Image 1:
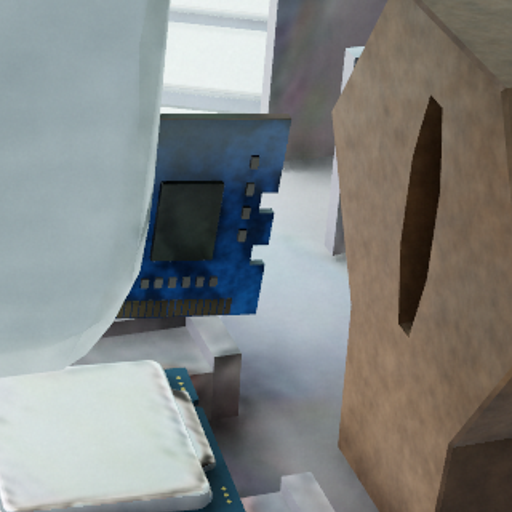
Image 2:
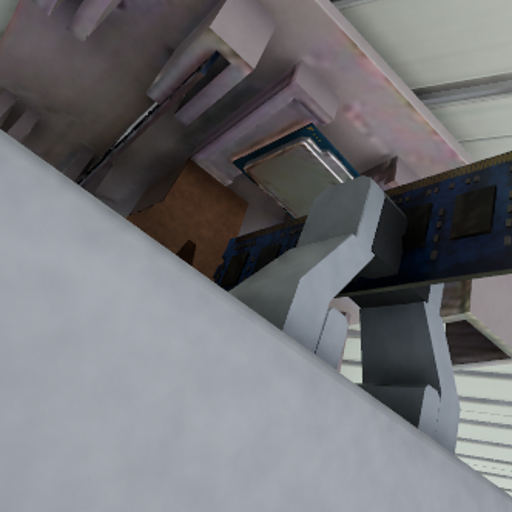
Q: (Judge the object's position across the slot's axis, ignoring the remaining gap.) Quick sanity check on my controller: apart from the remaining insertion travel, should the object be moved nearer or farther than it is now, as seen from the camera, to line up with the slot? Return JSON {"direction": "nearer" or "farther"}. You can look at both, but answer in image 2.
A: {"direction": "nearer"}
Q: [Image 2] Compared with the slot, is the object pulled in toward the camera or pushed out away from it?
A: Pushed out
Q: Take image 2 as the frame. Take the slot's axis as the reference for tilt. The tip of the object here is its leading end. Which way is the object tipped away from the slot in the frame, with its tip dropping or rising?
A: rising
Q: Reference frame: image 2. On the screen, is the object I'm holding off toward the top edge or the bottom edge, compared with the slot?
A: bottom
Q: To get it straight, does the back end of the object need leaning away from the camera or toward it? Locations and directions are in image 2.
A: Away from the camera
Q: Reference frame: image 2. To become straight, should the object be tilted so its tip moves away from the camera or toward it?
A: It should be tilted so its tip moves toward the camera.
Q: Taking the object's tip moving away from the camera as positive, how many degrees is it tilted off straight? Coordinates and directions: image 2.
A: 1.6°
